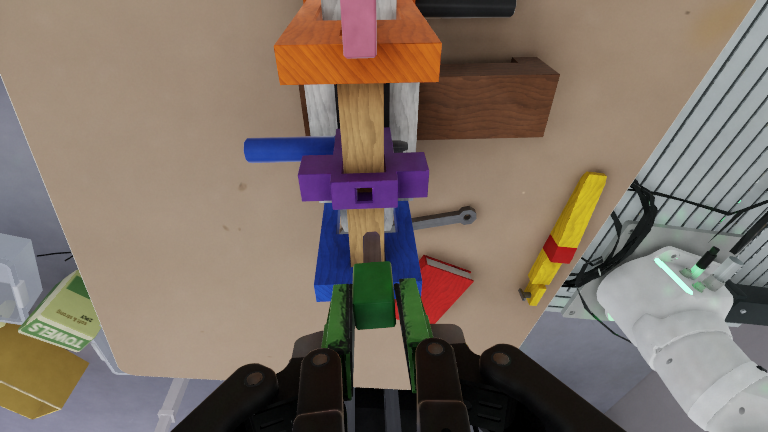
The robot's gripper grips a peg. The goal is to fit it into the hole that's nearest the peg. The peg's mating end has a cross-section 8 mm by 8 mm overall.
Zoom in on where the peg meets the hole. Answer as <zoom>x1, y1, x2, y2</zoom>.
<zoom>290, 160, 410, 280</zoom>
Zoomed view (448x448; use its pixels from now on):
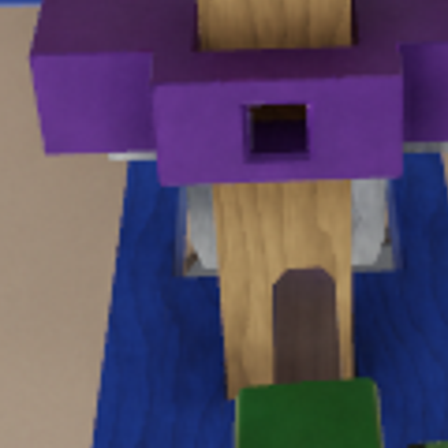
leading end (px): [305, 282]
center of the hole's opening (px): [278, 132]
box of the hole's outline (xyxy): [244, 104, 311, 159]
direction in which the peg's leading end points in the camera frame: [-0.05, -0.55, 0.83]
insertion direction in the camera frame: [-0.05, -0.61, 0.79]
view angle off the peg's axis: 36.5°
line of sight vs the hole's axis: 34.3°
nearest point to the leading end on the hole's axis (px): [280, 251]
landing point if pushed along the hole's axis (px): [301, 162]

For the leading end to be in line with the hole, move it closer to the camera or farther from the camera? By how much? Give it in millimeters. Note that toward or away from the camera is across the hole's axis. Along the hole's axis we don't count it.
closer, 5.3 mm

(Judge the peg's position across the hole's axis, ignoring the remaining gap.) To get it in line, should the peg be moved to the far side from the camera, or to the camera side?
To the camera side, 5.3 mm.

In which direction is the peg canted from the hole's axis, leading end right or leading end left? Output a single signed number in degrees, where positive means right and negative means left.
0.1

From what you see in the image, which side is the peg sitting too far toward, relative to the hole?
The right

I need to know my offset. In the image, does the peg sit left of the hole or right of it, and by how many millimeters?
Right of it, 3.1 mm

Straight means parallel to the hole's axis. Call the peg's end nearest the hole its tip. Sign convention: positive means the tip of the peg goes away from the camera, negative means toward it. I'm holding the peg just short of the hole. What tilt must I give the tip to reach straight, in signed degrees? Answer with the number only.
-3.9
